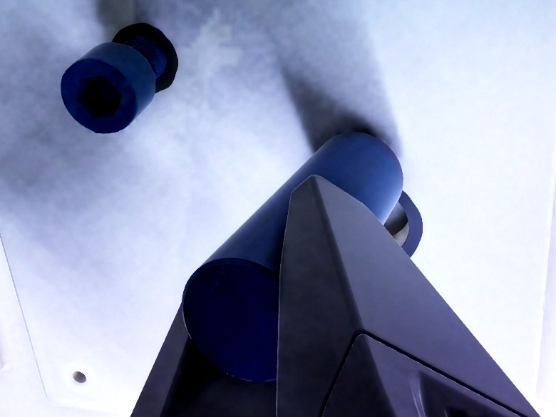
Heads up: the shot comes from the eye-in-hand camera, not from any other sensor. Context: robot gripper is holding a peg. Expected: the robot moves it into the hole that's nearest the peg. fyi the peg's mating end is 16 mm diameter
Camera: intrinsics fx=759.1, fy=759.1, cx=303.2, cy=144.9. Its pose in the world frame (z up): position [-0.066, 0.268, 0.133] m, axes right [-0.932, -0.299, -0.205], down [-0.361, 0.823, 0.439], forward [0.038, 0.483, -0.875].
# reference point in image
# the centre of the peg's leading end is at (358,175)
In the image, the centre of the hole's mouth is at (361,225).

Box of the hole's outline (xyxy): [315, 184, 408, 263]
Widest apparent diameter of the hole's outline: 94 px
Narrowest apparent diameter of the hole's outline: 78 px
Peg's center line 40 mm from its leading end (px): (270,285)
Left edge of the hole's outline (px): (316,212)
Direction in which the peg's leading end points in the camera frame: [0.34, -0.31, 0.89]
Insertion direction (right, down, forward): [0.21, -0.44, 0.87]
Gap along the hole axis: 4 mm
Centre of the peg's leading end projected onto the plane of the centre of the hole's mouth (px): (361,166)
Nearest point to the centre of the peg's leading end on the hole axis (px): (359,235)
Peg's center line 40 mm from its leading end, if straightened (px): (313,326)

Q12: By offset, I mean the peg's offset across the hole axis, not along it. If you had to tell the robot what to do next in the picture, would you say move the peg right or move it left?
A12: I'd say move it right.

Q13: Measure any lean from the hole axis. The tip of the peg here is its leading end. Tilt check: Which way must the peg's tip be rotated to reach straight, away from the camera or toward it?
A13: The tip must be rotated 5° toward the camera.

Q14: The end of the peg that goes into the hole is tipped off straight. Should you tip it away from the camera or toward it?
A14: toward

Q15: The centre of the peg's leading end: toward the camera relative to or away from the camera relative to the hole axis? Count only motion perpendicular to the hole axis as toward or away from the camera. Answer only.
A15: Toward

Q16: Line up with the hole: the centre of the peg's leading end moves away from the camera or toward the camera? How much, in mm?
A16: Away, 12 mm

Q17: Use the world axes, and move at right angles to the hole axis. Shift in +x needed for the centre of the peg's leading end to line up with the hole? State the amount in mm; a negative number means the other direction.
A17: -4

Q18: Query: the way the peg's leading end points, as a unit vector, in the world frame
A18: [-0.17, 0.08, -0.98]

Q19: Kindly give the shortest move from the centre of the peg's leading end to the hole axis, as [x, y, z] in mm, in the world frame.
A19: [-4.3, 11.4, 0.0]

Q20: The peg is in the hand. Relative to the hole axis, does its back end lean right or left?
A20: Left
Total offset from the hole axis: 12 mm
